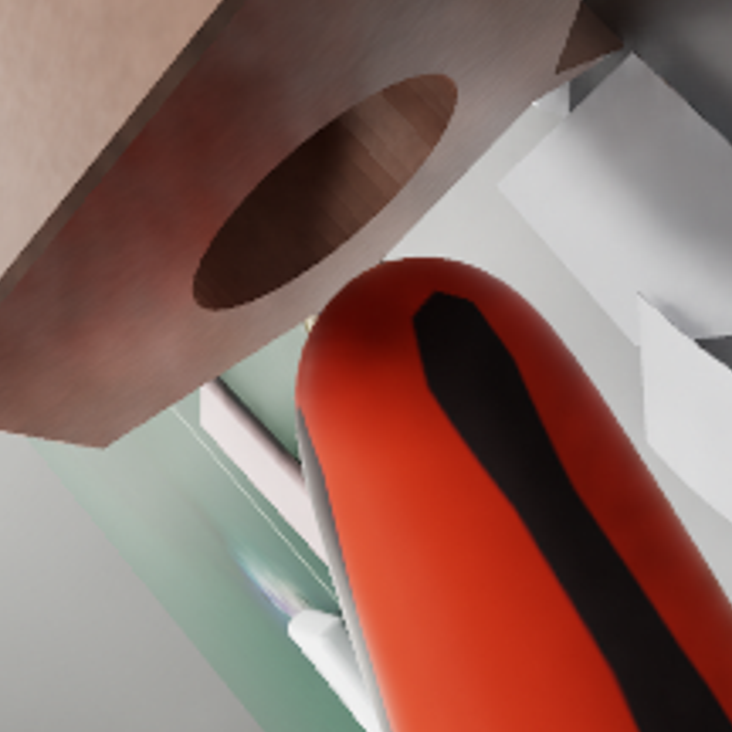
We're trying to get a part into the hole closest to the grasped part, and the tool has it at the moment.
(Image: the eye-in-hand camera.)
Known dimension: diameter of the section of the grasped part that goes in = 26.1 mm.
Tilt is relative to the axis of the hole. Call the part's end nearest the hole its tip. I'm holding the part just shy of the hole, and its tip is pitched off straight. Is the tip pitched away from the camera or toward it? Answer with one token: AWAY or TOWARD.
AWAY

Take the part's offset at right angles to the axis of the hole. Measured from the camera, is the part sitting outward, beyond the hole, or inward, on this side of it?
Outward

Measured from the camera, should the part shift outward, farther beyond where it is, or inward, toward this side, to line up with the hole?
Inward

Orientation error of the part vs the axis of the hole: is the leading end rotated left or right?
Right

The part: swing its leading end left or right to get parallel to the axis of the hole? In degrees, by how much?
Left, 13°
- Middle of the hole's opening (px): (333, 197)
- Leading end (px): (386, 297)
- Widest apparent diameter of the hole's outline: 340 px
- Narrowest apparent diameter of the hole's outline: 104 px
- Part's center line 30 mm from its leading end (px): (521, 585)
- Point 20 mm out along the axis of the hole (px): (500, 381)
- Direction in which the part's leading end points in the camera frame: [-0.41, -0.71, 0.56]
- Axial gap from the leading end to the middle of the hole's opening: 6 mm
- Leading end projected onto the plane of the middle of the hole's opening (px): (342, 248)
